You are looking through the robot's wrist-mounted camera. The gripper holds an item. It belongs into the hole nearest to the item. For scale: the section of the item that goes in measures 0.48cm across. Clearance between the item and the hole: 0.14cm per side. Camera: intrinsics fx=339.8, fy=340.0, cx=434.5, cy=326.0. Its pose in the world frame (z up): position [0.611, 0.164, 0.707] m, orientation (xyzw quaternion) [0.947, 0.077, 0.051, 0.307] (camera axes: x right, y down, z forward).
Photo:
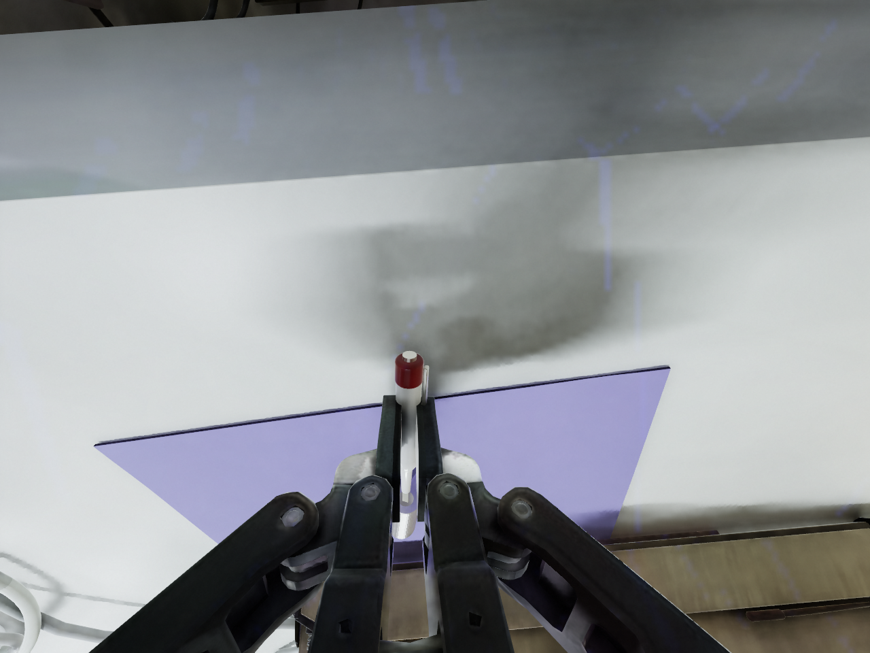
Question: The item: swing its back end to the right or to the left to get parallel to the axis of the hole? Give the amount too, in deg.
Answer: Right, 5°

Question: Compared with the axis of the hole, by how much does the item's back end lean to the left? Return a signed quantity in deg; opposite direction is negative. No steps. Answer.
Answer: +5

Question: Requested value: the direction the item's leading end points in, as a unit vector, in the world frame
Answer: [0.11, -0.99, 0.13]

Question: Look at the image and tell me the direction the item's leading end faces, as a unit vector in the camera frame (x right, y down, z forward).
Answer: [-0.06, 0.88, 0.48]

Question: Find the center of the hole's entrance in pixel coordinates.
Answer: (405, 498)

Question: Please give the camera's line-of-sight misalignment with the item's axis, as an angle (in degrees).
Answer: 34°

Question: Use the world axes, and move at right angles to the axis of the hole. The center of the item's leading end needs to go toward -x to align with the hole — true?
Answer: No

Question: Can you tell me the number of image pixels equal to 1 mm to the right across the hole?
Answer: 2.1

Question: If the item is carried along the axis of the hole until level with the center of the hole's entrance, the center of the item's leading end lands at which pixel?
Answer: (404, 510)

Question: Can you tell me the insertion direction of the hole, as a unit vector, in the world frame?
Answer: [0.05, -1.00, 0.00]

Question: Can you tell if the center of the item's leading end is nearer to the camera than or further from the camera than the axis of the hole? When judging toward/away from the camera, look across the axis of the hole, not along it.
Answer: Nearer

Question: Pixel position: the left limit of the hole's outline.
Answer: (398, 497)

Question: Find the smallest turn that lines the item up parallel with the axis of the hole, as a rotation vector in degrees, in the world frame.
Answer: [7, 0, -4]

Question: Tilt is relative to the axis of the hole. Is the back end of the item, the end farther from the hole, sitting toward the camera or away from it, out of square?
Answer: Away from it

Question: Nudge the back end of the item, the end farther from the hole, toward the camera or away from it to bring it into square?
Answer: Toward the camera

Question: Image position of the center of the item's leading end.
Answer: (405, 500)

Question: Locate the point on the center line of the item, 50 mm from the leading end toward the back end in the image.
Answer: (407, 418)

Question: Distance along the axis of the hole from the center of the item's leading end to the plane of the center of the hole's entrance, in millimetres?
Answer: 9 mm
